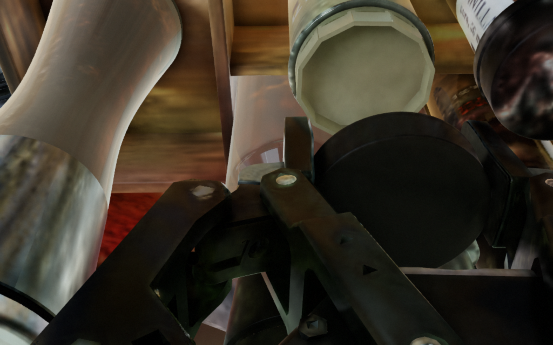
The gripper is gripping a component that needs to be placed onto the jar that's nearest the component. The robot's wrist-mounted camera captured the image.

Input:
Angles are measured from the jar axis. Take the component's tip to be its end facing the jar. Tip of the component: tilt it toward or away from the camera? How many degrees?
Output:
Toward, 4°

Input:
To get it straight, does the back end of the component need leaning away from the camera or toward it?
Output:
Away from the camera

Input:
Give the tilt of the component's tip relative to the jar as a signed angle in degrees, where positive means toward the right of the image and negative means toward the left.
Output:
-2°

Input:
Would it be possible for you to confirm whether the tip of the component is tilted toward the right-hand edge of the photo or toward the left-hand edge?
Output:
It is tilted toward the left-hand edge.

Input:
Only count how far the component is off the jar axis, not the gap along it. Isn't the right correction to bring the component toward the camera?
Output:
Yes

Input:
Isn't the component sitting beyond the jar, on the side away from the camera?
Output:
Yes
